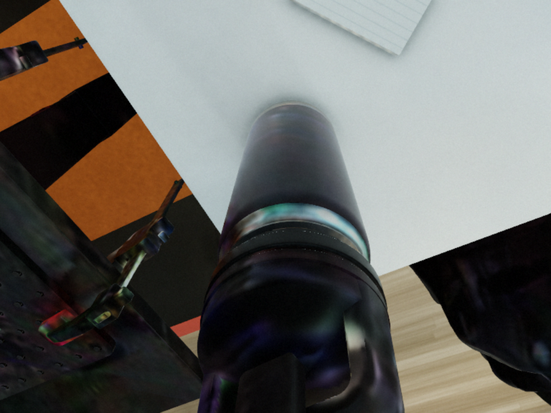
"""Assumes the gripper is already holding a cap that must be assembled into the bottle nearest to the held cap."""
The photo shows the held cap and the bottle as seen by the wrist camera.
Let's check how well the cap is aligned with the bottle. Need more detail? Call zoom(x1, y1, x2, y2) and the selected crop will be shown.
zoom(160, 133, 440, 413)
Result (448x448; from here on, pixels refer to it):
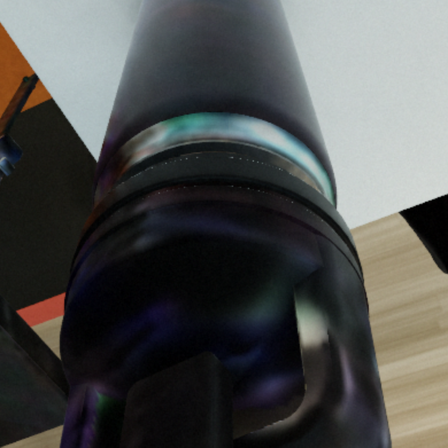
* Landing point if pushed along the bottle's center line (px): [214, 210]
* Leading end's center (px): [215, 256]
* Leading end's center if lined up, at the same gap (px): [214, 290]
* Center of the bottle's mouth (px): [213, 242]
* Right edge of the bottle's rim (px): [323, 241]
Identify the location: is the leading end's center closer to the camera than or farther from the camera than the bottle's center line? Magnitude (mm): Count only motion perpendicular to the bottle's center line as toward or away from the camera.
Closer, 13 mm
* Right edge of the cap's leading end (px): [338, 257]
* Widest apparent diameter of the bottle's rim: 217 px
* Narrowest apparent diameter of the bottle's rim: 168 px
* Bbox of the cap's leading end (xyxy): [94, 153, 338, 344]
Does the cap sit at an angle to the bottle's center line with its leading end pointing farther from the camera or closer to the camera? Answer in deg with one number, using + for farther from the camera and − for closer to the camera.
1
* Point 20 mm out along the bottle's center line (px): [214, 286]
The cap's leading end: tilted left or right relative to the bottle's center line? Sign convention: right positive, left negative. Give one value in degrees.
1
